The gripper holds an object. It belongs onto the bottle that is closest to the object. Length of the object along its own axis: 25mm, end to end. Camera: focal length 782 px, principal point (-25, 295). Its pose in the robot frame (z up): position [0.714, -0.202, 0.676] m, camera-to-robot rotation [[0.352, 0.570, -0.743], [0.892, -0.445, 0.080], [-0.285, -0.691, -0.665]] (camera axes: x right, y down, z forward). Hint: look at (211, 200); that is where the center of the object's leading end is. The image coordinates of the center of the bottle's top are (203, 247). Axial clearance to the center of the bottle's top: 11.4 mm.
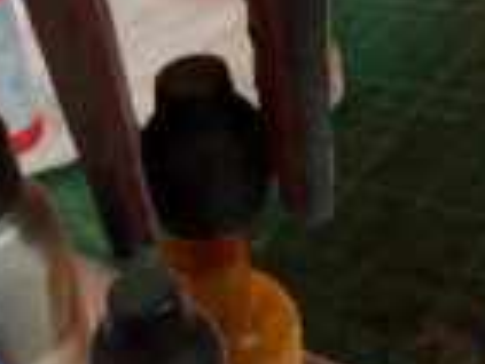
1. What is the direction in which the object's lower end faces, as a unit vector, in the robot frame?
[0.00, 0.06, -1.00]
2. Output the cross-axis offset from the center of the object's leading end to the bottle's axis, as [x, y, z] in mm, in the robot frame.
[-2.2, -1.1, 0.0]
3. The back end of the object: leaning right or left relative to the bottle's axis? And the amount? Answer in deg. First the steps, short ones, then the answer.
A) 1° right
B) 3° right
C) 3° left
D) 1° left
Lower end at (211, 200)
20 mm back along its center line: (192, 99)
If it were straight, that would be at (199, 96)
The difference has a component of 7.0 px left
At about 7.15 px/mm, that's 7.0 / 7.15 = 1.0 mm
Its back end leans asin(1.0 / 20) = 3° that way, so its lower end points right
=> C
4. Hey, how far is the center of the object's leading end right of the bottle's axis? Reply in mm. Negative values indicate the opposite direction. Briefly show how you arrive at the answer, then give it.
Lower end at (211, 200), bottle at (203, 247)
Gap along the axis ≈ 11.4 mm
Pushed straight on, it lands at (216, 251)
Its miss has a component of 12.3 px right
Scale that way ≈ 5.99 px/mm
Offset = 12.3 / 5.99 = 2.1 mm
=> 2.1
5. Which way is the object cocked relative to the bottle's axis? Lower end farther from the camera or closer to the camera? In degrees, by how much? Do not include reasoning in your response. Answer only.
farther, 2°
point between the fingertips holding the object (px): (211, 199)
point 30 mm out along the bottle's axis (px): (185, 101)
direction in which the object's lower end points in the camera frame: [0.34, 0.66, 0.67]
